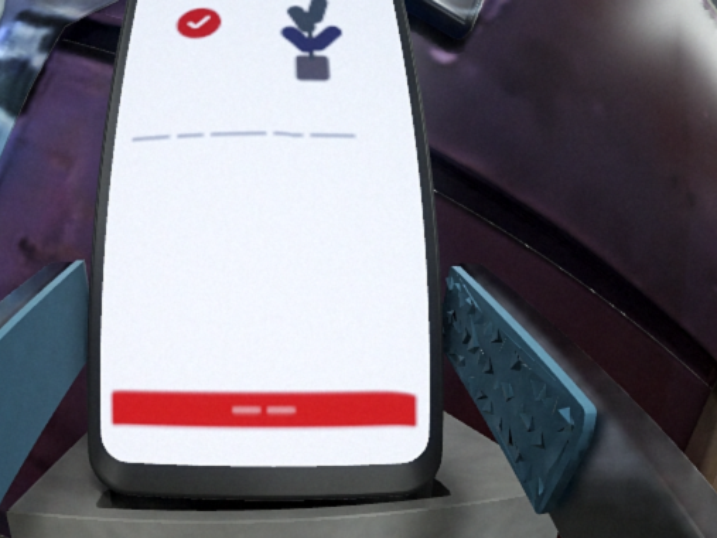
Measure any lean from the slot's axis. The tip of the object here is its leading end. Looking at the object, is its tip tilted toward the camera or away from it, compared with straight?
toward
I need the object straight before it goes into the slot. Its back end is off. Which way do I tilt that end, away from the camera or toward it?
Toward the camera.
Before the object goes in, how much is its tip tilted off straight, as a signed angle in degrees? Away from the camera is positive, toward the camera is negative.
-9.7°
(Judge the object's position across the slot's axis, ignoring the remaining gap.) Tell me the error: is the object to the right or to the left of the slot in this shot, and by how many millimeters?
To the left, 2.6 millimeters
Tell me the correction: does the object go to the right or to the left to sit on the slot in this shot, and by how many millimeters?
To the right, 2.6 millimeters
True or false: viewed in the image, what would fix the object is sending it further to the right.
True
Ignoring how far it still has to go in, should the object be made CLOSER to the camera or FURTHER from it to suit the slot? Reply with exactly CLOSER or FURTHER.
FURTHER
